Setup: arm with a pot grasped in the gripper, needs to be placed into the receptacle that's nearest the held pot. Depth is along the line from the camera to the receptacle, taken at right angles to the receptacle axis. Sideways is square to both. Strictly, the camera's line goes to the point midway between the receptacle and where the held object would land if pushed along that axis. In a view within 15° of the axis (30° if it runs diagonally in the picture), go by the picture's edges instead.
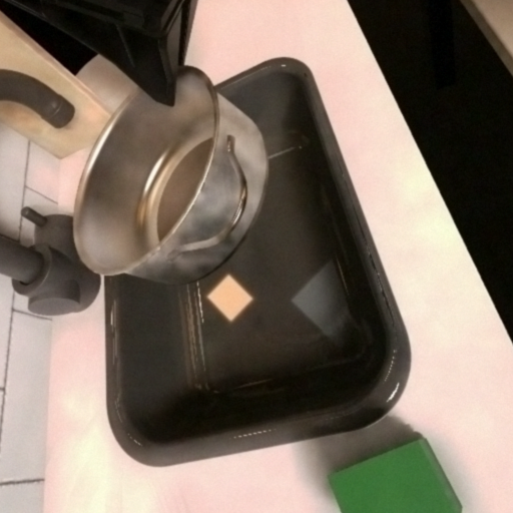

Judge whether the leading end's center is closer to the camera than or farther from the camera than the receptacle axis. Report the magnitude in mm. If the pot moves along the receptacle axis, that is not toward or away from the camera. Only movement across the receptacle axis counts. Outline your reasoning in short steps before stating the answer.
Leading end at (202, 197), receptacle at (216, 232)
Gap along the axis ≈ 21.1 mm
Pushed straight in, it lands at (217, 210)
Its miss has a component of 12.9 px farther from the camera
Scale that way ≈ 1.27 px/mm
Offset = 12.9 / 1.27 = 10.2 mm
So: farther, 10.2 mm

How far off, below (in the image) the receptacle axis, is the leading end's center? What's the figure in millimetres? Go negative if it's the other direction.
-11.2

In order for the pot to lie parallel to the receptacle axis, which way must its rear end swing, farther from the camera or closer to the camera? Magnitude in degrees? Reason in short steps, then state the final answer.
If it were straight, the pot would be seen about 38° from end-on
It's seen about 52° from end-on
Its rear end leans 52 - 38 = 14° farther from the camera, so its leading end points closer to the camera
So: closer, 14 deg
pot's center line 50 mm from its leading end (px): (138, 165)
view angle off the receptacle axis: 34 deg
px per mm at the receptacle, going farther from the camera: 1.3
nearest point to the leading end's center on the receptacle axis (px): (201, 220)
